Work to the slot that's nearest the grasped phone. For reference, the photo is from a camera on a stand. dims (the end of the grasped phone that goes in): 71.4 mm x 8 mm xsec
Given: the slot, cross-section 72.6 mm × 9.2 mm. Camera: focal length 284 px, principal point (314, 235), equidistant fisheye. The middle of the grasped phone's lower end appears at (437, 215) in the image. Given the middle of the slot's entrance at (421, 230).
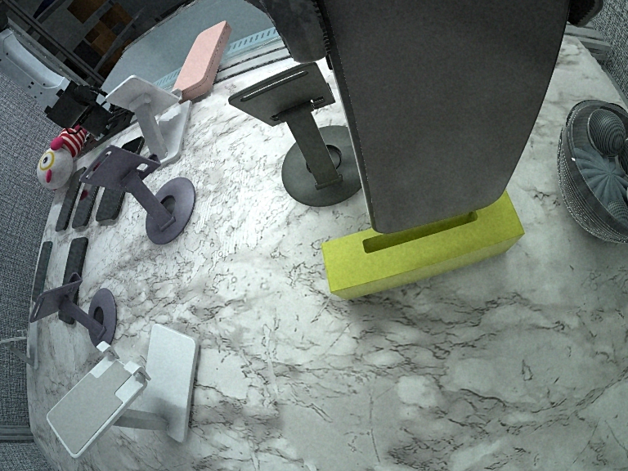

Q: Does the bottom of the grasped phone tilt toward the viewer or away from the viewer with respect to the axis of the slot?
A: Toward

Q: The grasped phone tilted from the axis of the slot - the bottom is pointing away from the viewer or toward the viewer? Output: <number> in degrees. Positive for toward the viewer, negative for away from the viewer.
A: 6

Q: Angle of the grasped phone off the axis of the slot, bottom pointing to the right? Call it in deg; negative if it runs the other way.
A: -3

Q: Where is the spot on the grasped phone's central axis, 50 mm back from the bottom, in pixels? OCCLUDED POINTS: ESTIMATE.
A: (450, 151)

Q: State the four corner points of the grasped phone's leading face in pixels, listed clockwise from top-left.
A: (382, 222), (482, 196), (488, 208), (386, 236)

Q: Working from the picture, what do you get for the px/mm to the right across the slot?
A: 1.7

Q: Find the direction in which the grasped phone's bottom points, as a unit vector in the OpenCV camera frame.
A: [0.27, 0.41, 0.87]

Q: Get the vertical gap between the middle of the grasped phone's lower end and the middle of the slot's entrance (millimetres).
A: 22 mm

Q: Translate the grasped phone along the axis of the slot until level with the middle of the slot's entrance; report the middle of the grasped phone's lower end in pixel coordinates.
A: (434, 229)
